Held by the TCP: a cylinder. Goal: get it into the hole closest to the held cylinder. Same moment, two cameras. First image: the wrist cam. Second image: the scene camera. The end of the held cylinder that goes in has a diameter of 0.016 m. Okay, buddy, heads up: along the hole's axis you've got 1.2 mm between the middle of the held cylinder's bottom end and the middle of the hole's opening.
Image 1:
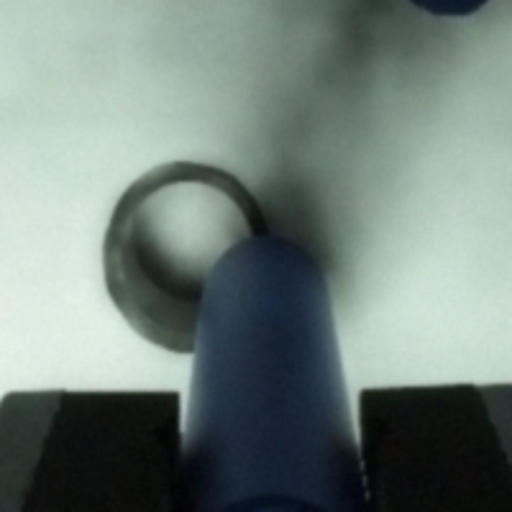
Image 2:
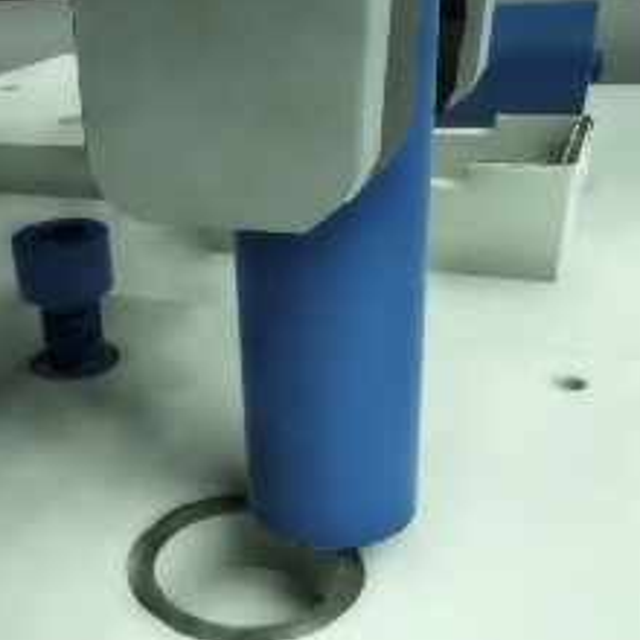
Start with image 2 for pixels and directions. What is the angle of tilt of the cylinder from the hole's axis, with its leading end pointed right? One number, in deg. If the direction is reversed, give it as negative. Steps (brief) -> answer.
Leading end at (331, 504)
20 mm back along its center line: (330, 313)
If it were straight, that would be at (336, 317)
The difference has a component of 6.0 px left
At about 11.72 px/mm, that's 6.0 / 11.72 = 0.5 mm
Its rear end leans asin(0.5 / 20) = 1° that way, so its leading end points right
Answer: 1

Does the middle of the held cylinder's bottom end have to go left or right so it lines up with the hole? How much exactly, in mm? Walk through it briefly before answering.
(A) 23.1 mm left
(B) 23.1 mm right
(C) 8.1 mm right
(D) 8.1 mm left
Leading end at (331, 504), hole at (245, 561)
Gap along the axis ≈ 1.2 mm
Pushed straight in, it lands at (330, 514)
Its miss has a component of 85.4 px right
Scale that way ≈ 10.59 px/mm
Offset = 85.4 / 10.59 = 8.1 mm
Answer: D

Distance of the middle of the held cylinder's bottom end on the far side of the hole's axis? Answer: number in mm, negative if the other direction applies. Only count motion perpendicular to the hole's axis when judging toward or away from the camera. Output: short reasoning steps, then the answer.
Image 2: leading end at (331, 504), hole at (245, 561)
Image 1: leading end at (265, 306), hole at (187, 255)
Let g be the gap along the axis, d the offset away from image 2's camera, and s the offset to the right in image 2
s ≈ 8.1 mm
In image 2 it looks 5.5 mm out along the axis: 0.77 g + 0.64 d - 0.04 s = 5.5
In image 1 it looks 2.6 mm out along the axis: 0.39 g - 0.52 d + 0.76 s = 2.6
Solving: g = 1.2 mm, d = 7.7 mm
Answer: 7.7

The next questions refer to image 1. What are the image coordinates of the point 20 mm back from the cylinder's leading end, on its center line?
(267, 399)

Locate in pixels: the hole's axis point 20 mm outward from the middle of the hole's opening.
(165, 343)

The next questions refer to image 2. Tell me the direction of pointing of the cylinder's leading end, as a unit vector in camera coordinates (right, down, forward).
[0.11, 0.89, 0.45]

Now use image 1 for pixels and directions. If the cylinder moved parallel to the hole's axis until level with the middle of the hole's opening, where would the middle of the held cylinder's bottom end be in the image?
(266, 301)

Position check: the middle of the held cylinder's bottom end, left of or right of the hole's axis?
right

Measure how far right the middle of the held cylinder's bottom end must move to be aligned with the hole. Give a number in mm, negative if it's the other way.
-10.6

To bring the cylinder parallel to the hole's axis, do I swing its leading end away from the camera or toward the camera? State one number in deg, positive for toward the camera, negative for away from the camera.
2

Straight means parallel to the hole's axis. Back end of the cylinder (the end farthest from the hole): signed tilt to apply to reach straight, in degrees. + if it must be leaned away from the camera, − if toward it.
2°
